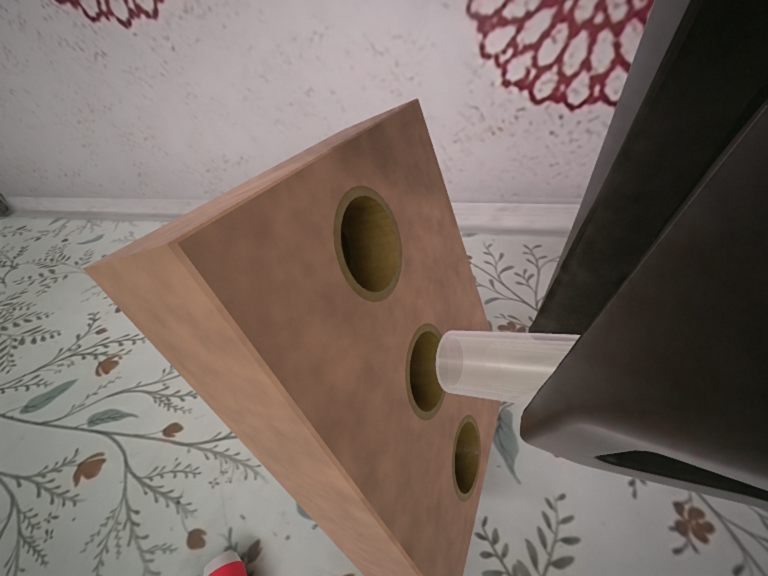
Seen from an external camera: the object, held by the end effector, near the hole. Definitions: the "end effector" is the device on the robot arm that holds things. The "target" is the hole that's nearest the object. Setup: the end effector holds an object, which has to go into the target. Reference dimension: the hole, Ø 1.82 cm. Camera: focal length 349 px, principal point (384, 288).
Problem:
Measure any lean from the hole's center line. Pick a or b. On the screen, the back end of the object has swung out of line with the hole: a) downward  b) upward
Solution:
a
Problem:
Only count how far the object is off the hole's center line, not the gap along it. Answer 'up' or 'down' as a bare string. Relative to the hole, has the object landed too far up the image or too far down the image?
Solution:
up
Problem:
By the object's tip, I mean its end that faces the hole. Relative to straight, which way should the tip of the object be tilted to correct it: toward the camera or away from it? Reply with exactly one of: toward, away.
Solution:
toward
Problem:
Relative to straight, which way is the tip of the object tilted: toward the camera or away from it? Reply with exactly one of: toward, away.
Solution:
away
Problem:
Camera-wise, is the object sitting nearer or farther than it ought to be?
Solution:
farther
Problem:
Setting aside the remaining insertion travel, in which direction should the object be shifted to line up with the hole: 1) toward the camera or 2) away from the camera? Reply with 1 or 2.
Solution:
1
